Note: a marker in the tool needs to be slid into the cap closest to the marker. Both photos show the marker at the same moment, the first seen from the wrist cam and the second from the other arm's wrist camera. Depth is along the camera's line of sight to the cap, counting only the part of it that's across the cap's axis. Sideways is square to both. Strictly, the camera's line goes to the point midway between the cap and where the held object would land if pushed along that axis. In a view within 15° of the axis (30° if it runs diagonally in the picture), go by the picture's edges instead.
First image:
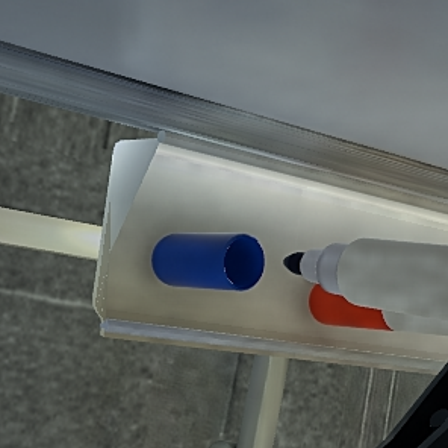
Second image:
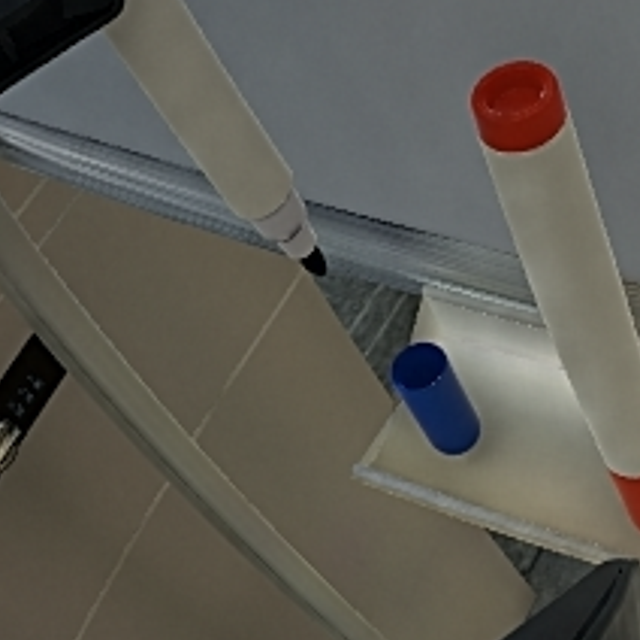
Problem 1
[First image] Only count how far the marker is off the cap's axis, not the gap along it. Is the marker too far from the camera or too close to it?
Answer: Too close to the camera, by 10 mm.
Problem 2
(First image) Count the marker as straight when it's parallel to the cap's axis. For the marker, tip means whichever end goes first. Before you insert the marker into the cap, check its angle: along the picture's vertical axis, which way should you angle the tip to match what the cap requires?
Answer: Down
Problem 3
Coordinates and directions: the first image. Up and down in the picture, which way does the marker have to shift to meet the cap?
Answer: Down
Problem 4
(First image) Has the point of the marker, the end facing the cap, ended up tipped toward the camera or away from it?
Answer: Away from it
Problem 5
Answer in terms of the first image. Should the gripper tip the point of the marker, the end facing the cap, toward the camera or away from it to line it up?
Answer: Toward the camera
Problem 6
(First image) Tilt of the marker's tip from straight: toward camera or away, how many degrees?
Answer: Away, 5°
